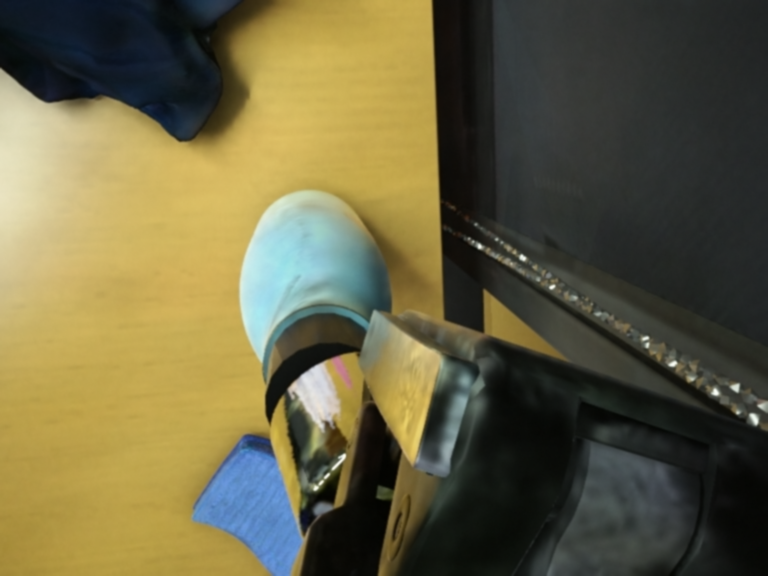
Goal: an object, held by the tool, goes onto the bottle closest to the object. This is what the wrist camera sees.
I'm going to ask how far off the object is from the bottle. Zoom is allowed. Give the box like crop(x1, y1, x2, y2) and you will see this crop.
crop(190, 316, 450, 576)
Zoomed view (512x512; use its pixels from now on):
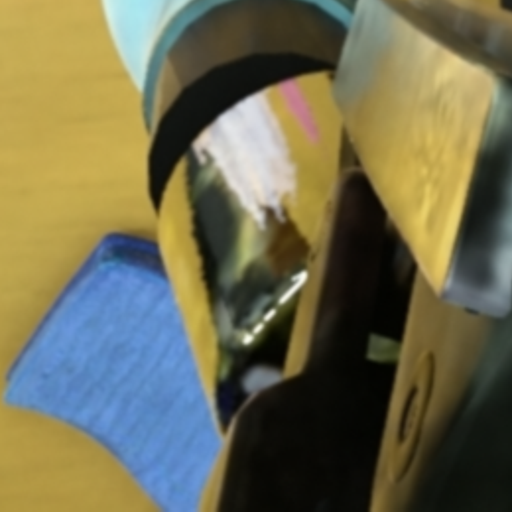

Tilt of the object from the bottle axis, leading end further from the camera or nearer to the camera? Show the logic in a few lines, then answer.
Leading end at (311, 200)
20 mm back along its center line: (365, 311)
If it were straight, that would be at (325, 275)
The difference has a component of 48.4 px further from the camera
At about 8.15 px/mm, that's 48.4 / 8.15 = 5.9 mm
Its tail end leans asin(5.9 / 20) = 17° that way, so its leading end points nearer to the camera
Answer: nearer

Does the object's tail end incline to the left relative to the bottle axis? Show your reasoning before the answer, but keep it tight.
Leading end at (311, 200)
20 mm back along its center line: (365, 311)
If it were straight, that would be at (325, 275)
The difference has a component of 35.0 px to the right
At about 9.01 px/mm, that's 35.0 / 9.01 = 3.9 mm
Its tail end leans asin(3.9 / 20) = 11° that way, so its leading end points to the left
Answer: no

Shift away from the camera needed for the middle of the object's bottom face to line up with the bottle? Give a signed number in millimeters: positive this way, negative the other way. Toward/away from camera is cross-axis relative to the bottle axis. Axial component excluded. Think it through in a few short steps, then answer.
Leading end at (311, 200), bottle at (273, 171)
Gap along the axis ≈ 12.4 mm
Pushed straight on, it lands at (304, 161)
Its miss has a component of 4.6 px nearer to the camera
Scale that way ≈ 6.96 px/mm
Offset = 4.6 / 6.96 = 0.7 mm
Answer: 0.7

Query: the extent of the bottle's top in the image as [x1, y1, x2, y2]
[146, 51, 398, 285]

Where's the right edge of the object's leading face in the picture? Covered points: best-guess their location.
(455, 155)

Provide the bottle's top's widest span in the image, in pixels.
252 px

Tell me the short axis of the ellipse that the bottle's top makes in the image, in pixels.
232 px

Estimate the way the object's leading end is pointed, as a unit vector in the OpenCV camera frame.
[-0.35, -0.47, 0.81]

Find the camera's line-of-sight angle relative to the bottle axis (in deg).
23°

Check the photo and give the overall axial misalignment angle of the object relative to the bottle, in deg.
21°
